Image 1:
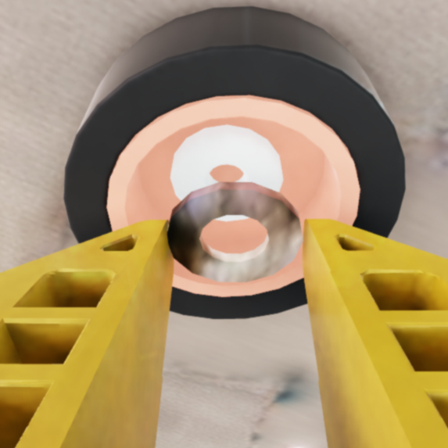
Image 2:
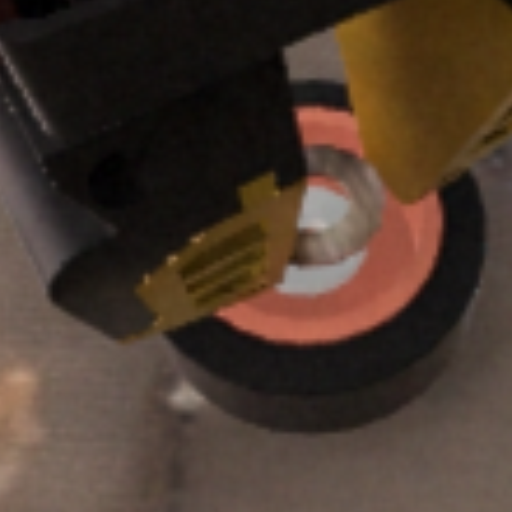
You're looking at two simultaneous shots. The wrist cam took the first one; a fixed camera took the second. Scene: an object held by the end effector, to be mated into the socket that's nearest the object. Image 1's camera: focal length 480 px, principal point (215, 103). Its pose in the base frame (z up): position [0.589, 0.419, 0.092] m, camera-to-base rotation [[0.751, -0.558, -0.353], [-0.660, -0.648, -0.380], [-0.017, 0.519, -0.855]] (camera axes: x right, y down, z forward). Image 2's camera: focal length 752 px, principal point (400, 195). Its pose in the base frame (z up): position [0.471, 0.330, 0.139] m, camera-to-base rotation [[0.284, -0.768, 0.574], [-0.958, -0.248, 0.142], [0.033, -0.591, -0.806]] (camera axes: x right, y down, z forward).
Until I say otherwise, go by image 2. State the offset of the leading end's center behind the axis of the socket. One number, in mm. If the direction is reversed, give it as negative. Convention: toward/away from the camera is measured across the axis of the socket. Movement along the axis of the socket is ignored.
-1.4

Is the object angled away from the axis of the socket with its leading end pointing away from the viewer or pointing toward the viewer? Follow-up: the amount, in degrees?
Away, 1°

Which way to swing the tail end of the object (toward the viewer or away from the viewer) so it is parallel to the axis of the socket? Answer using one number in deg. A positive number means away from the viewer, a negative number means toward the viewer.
1

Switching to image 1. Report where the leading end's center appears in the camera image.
(234, 231)

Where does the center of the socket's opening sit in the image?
(230, 211)

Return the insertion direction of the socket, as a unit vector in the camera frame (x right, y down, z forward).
[0.02, -0.52, 0.85]

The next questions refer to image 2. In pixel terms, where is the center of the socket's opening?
(308, 212)

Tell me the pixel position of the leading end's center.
(314, 206)

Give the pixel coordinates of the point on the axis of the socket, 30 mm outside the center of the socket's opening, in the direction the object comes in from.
(295, 103)

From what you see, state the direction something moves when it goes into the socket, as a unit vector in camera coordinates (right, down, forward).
[-0.03, 0.59, 0.81]

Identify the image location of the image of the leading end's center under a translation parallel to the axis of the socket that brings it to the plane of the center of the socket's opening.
(315, 217)

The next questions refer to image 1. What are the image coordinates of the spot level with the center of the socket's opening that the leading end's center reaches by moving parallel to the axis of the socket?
(233, 217)

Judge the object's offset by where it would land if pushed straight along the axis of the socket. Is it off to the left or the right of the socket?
right

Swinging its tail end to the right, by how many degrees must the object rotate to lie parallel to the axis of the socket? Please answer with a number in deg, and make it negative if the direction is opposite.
1
